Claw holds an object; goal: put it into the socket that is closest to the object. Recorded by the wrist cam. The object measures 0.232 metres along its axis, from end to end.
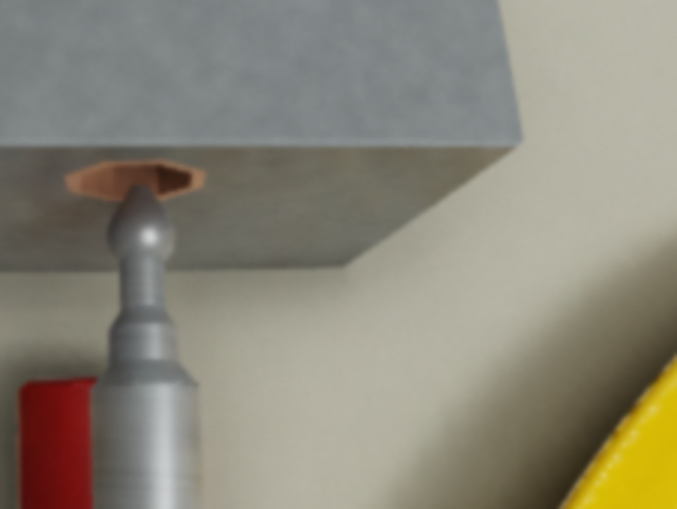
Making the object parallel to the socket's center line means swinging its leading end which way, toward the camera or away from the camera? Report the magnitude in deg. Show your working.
Leading end at (139, 187)
10 mm back along its center line: (142, 299)
If it were straight, that would be at (143, 300)
The difference has a component of 1.1 px toward the camera
At about 1.86 px/mm, that's 1.1 / 1.86 = 0.6 mm
Its back end leans asin(0.6 / 10) = 3° that way, so its leading end points away from the camera
So: 3 degrees toward
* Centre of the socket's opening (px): (135, 181)
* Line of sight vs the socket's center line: 74 degrees
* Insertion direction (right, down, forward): [-0.03, -0.95, 0.30]

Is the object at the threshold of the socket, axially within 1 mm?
Yes
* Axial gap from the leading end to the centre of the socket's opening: 0.6 mm
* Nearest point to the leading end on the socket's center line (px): (135, 188)
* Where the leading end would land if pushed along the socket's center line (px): (139, 180)
